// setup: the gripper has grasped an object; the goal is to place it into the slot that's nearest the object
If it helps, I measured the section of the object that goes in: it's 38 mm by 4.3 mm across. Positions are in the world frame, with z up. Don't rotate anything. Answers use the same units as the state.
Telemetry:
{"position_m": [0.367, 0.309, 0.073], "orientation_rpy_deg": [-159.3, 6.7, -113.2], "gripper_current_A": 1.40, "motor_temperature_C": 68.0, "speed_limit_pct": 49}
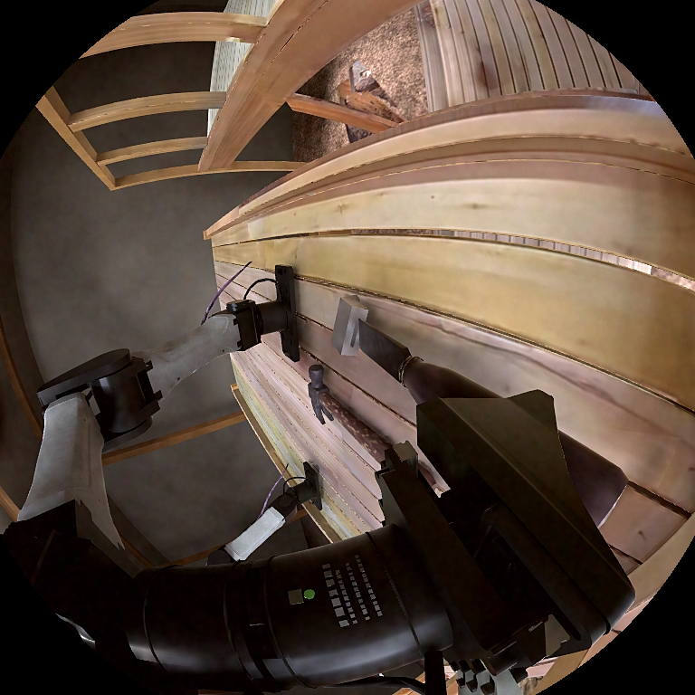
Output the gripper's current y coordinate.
0.309 m

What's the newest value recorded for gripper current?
1.40 A
